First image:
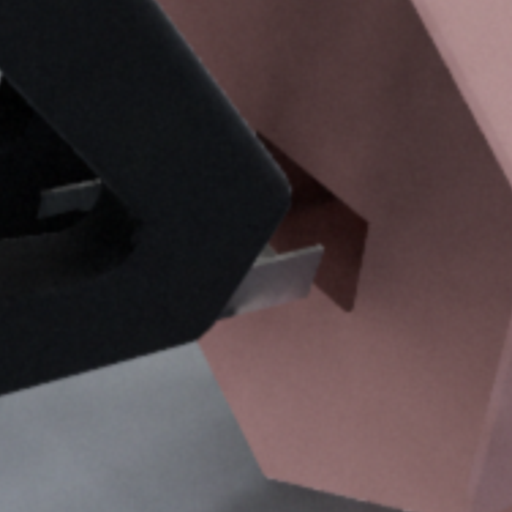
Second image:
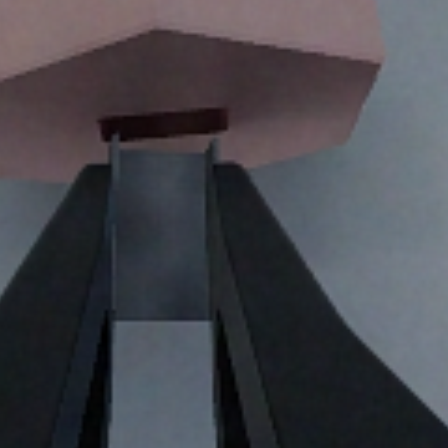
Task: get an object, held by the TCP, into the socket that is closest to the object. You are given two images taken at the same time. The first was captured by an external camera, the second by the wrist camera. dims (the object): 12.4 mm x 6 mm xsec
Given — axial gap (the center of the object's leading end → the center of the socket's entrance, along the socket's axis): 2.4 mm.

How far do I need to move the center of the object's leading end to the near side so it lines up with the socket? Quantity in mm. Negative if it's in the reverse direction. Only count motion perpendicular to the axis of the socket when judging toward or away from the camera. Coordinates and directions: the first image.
0.2
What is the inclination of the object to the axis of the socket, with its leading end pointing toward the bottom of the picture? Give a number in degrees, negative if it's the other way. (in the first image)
3
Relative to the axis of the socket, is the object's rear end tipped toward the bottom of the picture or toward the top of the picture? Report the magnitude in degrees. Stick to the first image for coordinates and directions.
3° up
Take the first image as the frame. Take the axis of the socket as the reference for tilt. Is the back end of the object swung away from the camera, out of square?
Yes
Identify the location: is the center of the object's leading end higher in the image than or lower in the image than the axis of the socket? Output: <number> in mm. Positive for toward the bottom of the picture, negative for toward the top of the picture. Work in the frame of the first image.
-0.5
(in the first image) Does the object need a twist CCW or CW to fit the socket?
It needs an 11° twist CCW.
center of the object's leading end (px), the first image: [277, 224]
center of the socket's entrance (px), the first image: [303, 222]
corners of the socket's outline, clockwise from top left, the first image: [255, 129], [369, 223], [351, 317], [243, 221]
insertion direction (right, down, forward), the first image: [0.82, -0.33, 0.47]
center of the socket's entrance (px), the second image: [164, 125]
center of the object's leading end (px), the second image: [162, 144]
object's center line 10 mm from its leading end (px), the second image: [163, 228]
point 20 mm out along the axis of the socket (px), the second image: [178, 298]
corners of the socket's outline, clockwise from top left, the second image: [96, 118], [230, 106], [227, 132], [103, 143]
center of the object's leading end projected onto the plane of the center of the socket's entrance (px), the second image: [160, 125]
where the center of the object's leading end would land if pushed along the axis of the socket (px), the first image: [300, 216]
